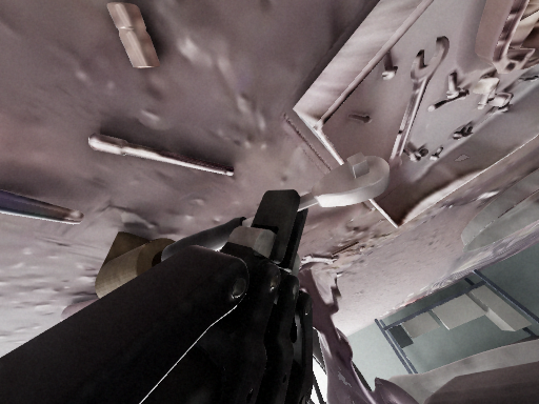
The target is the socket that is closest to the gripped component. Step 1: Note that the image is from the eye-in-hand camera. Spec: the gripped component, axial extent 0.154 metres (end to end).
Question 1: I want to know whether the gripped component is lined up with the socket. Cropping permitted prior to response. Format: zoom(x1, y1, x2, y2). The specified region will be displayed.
zoom(100, 180, 240, 320)
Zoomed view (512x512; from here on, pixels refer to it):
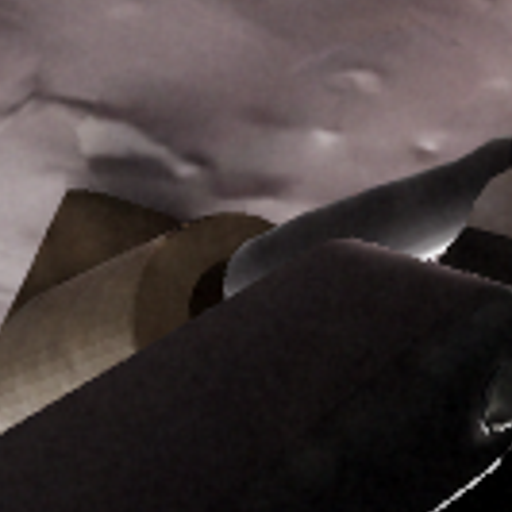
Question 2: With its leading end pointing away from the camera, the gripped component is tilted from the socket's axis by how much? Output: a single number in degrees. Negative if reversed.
0
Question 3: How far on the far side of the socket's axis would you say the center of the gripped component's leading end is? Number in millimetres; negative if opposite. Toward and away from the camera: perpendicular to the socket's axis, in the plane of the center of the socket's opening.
-8.2
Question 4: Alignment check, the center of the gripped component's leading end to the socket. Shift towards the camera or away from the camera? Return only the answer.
away
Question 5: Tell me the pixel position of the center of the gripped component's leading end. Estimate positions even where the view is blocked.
[245, 286]
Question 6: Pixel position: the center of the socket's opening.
[239, 304]
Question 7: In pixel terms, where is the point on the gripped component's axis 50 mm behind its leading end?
[422, 213]
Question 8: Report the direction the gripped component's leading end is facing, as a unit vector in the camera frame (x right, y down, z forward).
[-0.86, 0.38, 0.34]
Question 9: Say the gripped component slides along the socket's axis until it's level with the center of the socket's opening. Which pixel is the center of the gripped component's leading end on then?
[199, 305]
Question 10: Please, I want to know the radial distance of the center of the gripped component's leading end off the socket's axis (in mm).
8.8 mm
